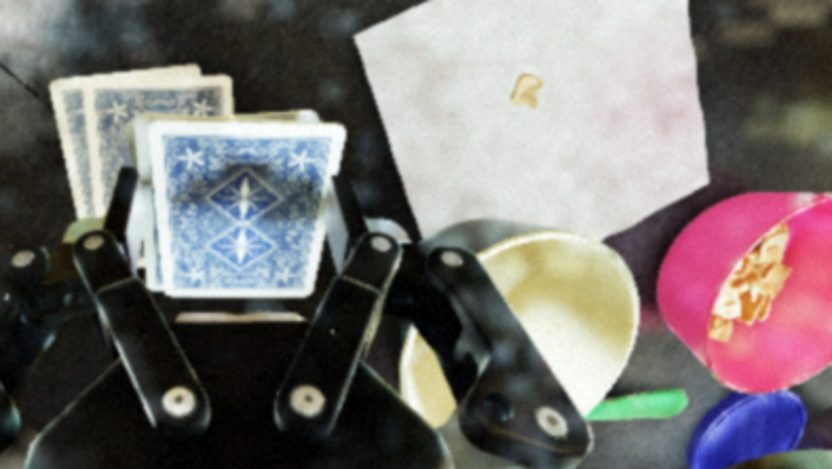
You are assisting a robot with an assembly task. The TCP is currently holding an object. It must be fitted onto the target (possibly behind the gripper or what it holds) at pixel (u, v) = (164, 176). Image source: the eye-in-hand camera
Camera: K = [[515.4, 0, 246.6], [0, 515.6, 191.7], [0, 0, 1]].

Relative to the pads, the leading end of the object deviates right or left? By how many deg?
Unclear from this view: probably between 31° left and 6° right. I'd look again from closer, or from another side.
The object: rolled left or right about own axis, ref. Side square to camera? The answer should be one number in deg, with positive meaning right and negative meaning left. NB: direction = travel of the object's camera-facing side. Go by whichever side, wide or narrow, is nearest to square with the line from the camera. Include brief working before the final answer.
Across its leading end, its midline runs from [140, 214] to [320, 213]
Square to the camera, that would run from [140, 214] to [320, 213]
So it's rolled about 0°
So: 0
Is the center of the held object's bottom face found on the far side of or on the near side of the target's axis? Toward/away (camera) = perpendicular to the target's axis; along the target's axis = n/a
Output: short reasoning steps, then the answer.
Leading end at [231, 214], target at [164, 176]
Gap along the axis ≈ 46.2 mm
Pushed straight on, it lands at [216, 178]
Its miss has a component of 15.0 px to the far side
Scale that way ≈ 2.08 px/mm
Offset = 15.0 / 2.08 = 7.2 mm
So: far side
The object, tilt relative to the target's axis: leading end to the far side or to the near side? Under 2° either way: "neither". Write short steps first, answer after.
If it were straight, the object would be seen about 22° from end-on
It's seen about 44° from end-on
Its back end leans 44 - 22 = 22° to the far side, so its leading end points to the near side
So: near side
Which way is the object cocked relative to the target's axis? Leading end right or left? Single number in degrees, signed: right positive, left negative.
12
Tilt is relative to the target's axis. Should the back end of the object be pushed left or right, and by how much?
Right, 12°
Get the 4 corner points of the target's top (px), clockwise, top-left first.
[81, 77], [233, 74], [234, 260], [99, 270]
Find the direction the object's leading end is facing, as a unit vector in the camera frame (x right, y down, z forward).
[-0.02, -0.66, 0.75]
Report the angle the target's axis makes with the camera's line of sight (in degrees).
17°
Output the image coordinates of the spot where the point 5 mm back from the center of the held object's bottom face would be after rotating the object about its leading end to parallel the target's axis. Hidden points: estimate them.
[233, 218]
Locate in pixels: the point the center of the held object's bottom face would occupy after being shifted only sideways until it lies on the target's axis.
[167, 212]
